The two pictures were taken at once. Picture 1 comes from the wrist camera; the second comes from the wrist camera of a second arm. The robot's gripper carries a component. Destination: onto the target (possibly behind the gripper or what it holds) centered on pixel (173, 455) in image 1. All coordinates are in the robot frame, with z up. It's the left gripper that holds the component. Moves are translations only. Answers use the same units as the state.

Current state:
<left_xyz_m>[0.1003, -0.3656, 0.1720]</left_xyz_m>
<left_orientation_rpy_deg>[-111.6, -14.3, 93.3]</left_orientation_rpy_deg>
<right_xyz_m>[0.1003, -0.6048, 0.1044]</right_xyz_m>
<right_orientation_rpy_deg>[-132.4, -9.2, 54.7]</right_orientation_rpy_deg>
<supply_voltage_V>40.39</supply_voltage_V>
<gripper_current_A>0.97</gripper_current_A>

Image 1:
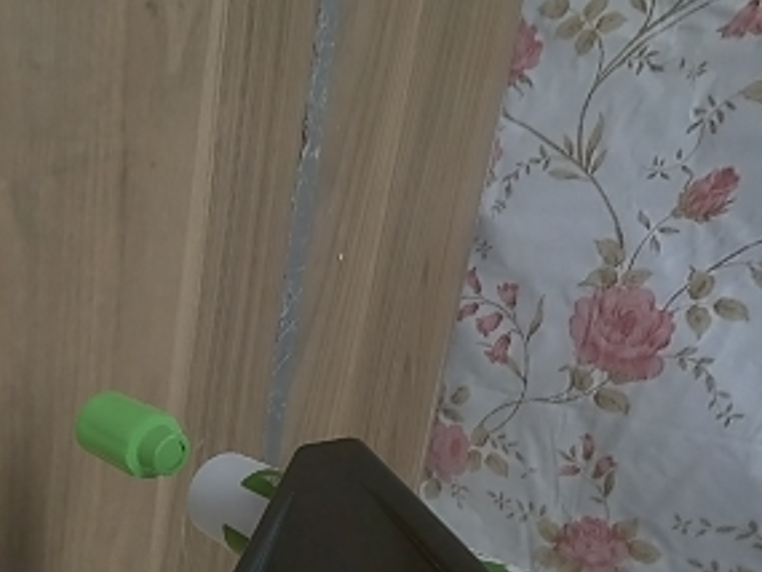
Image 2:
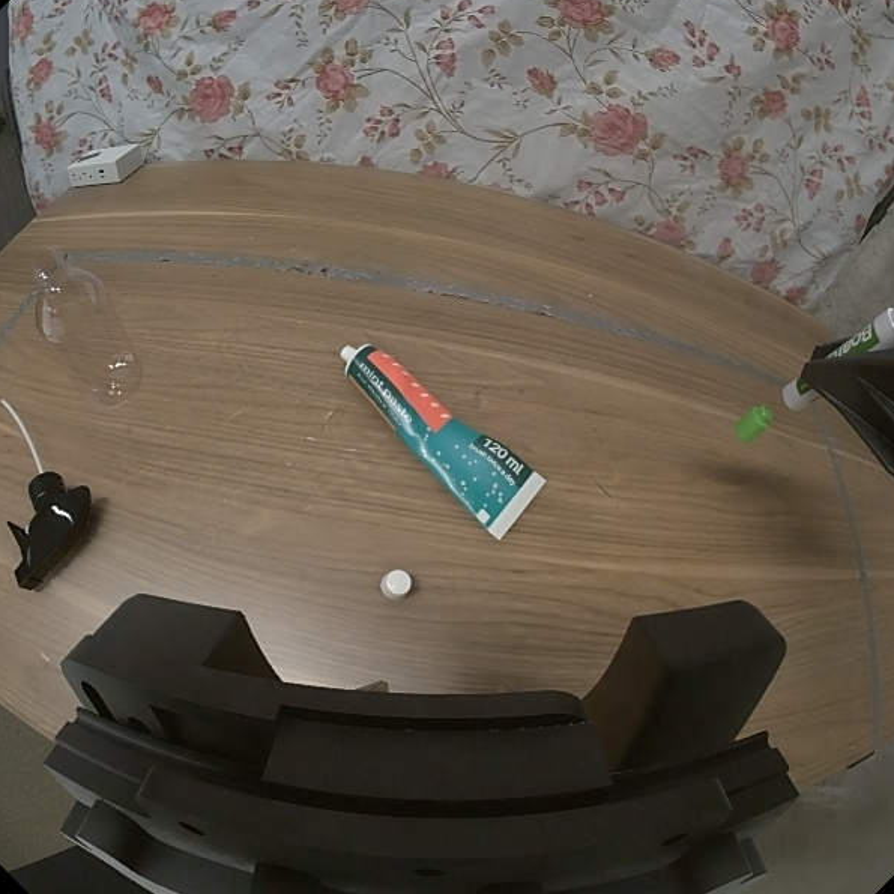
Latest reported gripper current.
0.97 A
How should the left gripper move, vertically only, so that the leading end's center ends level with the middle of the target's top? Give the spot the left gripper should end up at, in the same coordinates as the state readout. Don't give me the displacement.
[0.1003, -0.3656, 0.1494]
